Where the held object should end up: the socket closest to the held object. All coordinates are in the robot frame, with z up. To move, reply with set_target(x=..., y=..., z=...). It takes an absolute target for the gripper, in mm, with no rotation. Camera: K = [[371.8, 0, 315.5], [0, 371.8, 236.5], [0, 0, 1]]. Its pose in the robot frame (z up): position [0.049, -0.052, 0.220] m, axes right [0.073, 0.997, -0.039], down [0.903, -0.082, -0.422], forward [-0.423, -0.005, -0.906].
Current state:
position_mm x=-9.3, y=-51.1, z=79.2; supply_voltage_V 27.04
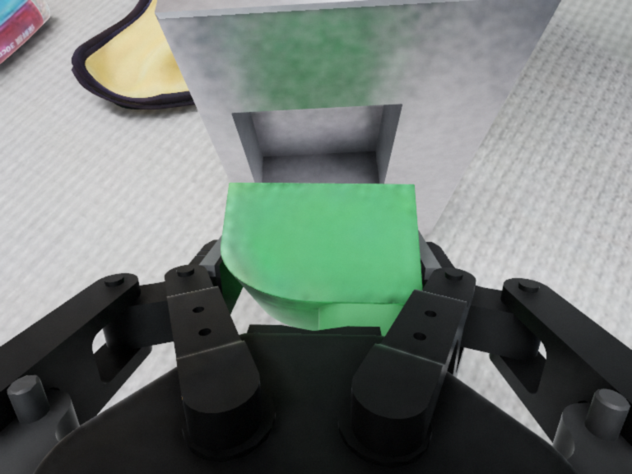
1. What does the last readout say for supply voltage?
27.04 V
